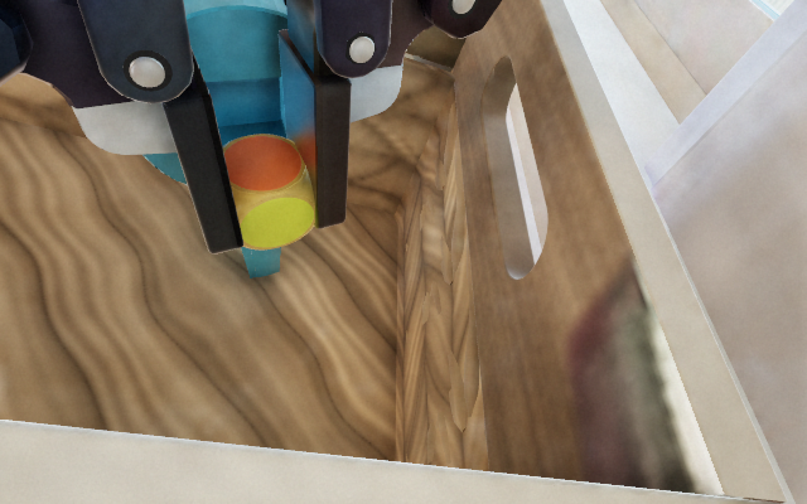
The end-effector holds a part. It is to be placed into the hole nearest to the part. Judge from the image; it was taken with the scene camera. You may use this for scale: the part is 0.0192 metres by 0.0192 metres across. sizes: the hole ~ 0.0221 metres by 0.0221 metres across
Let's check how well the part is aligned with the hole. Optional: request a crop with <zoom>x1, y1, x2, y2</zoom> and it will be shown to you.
<zoom>110, 20, 330, 240</zoom>
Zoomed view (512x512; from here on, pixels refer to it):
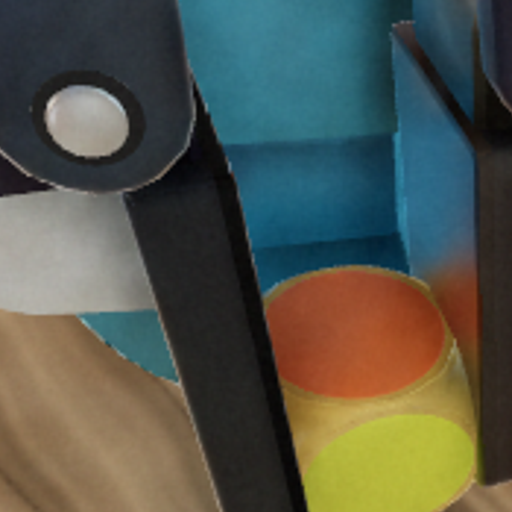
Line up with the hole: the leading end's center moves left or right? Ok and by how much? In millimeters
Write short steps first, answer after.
Leading end at [334, 336], hole at [321, 226]
Gap along the axis ≈ 18.9 mm
Pushed straight in, it lands at [298, 223]
Its miss has a component of 20.5 px left
Scale that way ≈ 9.12 px/mm
Offset = 20.5 / 9.12 = 2.2 mm
=> right, 2.2 mm
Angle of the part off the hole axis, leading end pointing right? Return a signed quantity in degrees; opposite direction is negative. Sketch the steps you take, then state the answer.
Leading end at [334, 336]
10 mm back along its center line: [362, 405]
If it were straight, that would be at [356, 405]
The difference has a component of 5.9 px right
At about 10.44 px/mm, that's 5.9 / 10.44 = 0.6 mm
Its tail end leans asin(0.6 / 10) = 3° that way, so its leading end points left
=> -3
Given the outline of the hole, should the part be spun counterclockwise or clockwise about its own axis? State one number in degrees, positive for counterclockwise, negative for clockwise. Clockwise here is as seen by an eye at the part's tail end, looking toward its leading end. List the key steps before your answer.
Across its leading end, its midline runs from [237, 355] to [425, 318]
Matched to the hole, that would run from [237, 353] to [425, 320]
So it's rolled about 1° counterclockwise
=> -1
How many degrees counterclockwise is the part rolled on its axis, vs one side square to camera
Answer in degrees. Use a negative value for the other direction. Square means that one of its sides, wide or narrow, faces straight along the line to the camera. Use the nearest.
-11
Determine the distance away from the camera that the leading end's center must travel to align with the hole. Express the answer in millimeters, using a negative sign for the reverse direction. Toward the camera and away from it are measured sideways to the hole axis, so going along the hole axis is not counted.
1.1
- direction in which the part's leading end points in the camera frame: [-0.43, -0.77, 0.47]
